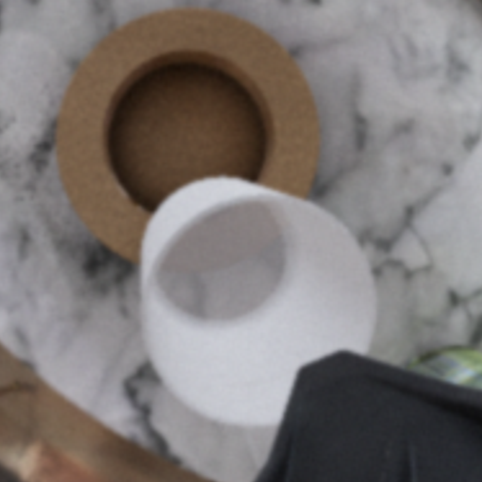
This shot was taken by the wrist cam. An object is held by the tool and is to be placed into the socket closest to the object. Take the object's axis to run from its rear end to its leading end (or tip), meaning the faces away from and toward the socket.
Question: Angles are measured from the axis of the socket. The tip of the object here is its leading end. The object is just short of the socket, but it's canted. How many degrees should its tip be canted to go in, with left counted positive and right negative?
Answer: -4°

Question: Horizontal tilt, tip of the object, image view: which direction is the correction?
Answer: Right

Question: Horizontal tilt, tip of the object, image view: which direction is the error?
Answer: Left

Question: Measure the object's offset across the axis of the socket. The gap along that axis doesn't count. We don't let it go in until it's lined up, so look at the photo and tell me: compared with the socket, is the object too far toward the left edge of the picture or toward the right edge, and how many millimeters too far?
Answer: Toward the right edge, 8.9 mm

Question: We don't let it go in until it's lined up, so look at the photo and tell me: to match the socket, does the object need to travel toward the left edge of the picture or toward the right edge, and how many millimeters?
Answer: Toward the left edge, 8.9 mm

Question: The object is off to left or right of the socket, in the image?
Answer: Right

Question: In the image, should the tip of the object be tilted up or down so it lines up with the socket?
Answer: down

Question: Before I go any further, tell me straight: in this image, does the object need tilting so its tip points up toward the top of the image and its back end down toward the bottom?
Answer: No

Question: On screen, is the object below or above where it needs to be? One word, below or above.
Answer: below
